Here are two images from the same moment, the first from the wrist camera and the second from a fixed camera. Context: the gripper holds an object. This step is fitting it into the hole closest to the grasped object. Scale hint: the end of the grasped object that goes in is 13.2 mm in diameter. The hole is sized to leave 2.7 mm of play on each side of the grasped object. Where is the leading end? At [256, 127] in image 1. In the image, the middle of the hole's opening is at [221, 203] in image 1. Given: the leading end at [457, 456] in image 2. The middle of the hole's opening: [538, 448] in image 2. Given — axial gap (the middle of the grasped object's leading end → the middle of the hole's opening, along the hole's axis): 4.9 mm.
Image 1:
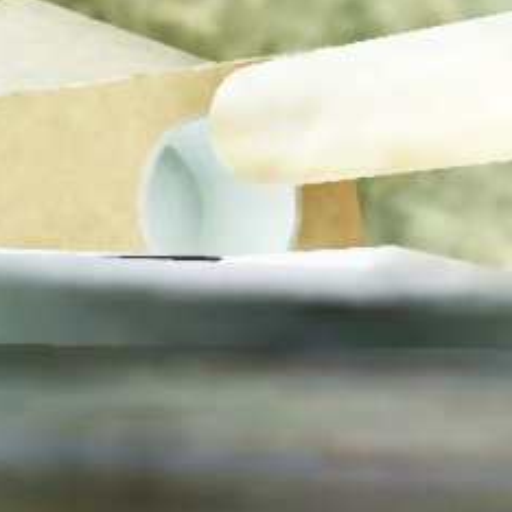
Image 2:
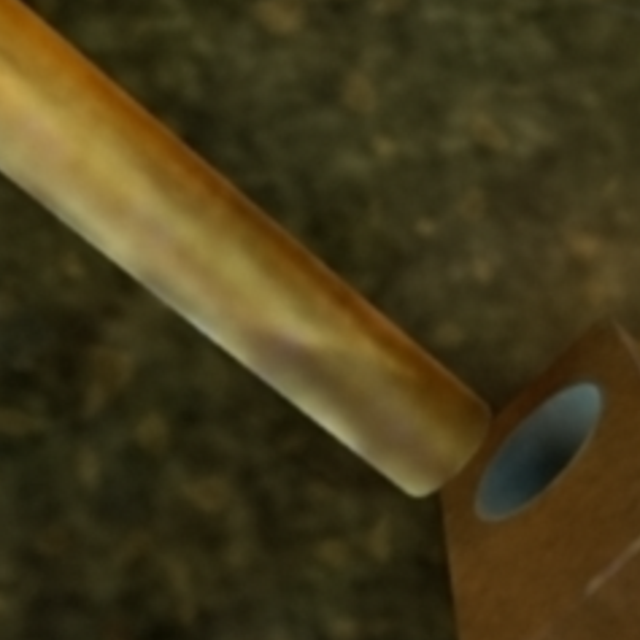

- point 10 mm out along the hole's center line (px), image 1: [270, 198]
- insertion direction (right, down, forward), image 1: [-0.55, 0.09, 0.83]
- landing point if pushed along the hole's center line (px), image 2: [489, 483]
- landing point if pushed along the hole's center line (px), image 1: [232, 131]
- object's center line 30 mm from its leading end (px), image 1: [413, 101]

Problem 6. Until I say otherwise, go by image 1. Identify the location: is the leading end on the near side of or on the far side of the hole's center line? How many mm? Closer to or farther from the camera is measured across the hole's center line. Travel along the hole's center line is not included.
far side, 2.6 mm

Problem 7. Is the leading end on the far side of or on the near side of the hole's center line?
far side

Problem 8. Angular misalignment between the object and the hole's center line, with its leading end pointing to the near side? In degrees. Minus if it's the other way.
-1
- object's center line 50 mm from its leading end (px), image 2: [59, 127]
